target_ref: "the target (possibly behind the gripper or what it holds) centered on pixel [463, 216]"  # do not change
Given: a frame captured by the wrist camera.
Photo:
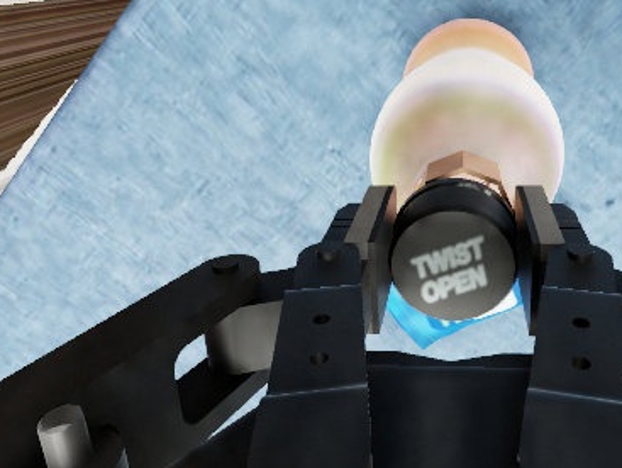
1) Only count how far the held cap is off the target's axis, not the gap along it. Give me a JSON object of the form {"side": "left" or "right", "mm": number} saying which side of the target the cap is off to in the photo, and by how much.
{"side": "left", "mm": 2.1}
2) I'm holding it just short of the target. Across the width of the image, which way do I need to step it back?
To the right.
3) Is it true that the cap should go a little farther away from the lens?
No
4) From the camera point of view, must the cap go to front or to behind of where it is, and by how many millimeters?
To front, 4.9 mm
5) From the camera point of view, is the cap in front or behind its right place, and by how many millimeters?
Behind, 4.9 mm
